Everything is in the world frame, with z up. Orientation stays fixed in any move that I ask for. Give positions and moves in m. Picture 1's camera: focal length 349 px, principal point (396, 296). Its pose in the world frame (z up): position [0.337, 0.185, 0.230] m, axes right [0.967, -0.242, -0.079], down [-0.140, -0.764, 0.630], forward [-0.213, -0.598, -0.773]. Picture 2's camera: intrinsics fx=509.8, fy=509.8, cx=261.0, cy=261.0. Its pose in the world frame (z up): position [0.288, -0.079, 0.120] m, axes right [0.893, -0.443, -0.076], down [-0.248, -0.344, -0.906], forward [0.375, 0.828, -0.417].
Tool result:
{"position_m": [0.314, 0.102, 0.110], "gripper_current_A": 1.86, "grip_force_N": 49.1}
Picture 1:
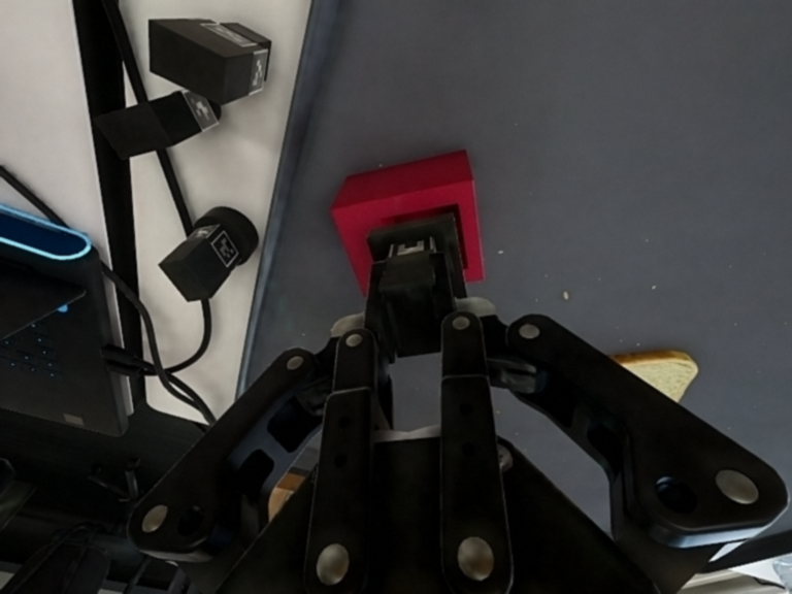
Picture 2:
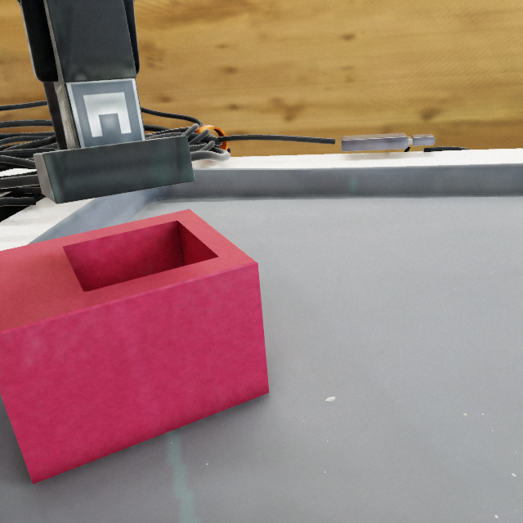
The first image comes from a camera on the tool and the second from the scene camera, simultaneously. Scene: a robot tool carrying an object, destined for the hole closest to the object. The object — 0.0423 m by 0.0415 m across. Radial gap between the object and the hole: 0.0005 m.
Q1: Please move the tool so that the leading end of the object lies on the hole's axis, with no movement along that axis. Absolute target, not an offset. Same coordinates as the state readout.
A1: [0.316, 0.097, 0.110]
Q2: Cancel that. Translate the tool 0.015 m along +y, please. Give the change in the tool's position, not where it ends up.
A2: [0.000, 0.015, 0.000]
